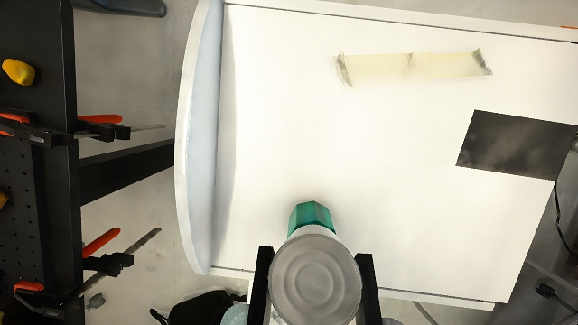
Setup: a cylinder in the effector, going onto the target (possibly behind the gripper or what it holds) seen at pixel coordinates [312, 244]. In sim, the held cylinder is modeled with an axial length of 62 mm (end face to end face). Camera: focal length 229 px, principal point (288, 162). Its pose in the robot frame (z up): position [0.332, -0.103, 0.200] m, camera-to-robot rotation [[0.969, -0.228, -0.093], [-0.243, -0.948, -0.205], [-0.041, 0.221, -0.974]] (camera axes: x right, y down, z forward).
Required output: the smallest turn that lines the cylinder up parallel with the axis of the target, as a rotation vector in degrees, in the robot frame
[24, -2, 0]
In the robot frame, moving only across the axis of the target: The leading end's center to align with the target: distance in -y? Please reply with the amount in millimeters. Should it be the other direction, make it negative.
0.1
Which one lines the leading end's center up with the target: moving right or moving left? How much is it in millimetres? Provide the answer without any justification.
right, 0.2 mm
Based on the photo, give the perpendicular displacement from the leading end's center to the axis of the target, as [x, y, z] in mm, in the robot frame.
[0.2, -0.1, 0.0]
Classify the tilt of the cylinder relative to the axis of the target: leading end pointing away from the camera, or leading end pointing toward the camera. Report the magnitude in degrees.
away, 24°
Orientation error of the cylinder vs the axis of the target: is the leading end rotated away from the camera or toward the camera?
away
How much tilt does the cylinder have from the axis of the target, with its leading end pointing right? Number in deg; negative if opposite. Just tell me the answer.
1
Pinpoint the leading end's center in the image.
(313, 255)
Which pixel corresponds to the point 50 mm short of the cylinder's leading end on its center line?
(313, 275)
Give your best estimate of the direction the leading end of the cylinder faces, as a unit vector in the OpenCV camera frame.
[0.10, 0.19, 0.98]
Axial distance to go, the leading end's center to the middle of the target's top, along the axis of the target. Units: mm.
13.0 mm
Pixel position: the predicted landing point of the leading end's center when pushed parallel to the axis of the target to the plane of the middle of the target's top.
(312, 244)
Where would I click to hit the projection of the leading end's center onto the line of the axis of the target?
(313, 255)
